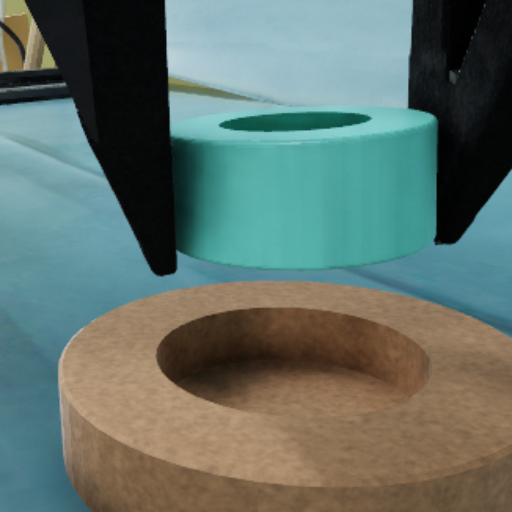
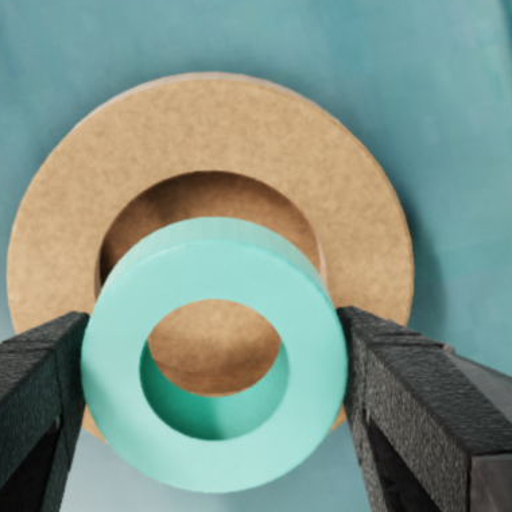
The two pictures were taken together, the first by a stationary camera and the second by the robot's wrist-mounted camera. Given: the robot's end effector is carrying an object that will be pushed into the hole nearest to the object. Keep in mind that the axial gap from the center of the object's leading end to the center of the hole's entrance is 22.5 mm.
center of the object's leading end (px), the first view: (295, 234)
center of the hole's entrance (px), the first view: (288, 353)
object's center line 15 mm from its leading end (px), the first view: (293, 145)
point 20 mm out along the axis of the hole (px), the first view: (288, 245)
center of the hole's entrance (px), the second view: (210, 285)
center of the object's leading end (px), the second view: (214, 334)
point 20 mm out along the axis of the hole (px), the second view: (211, 317)
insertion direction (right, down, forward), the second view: [0.00, -0.25, 0.97]
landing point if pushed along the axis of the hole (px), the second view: (212, 296)
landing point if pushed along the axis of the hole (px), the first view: (295, 359)
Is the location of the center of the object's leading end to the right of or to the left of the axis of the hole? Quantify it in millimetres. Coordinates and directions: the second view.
right, 0.3 mm
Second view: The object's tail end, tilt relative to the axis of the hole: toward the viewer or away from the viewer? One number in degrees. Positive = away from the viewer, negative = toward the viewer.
-1
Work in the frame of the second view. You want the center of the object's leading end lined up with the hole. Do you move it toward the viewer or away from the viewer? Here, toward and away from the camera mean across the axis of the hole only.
toward
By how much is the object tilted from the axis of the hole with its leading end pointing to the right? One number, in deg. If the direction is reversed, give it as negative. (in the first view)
+1
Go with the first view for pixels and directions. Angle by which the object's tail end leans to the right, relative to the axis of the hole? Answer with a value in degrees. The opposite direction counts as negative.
-1
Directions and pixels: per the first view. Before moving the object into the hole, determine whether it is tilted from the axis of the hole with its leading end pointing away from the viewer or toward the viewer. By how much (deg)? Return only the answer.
toward, 1°
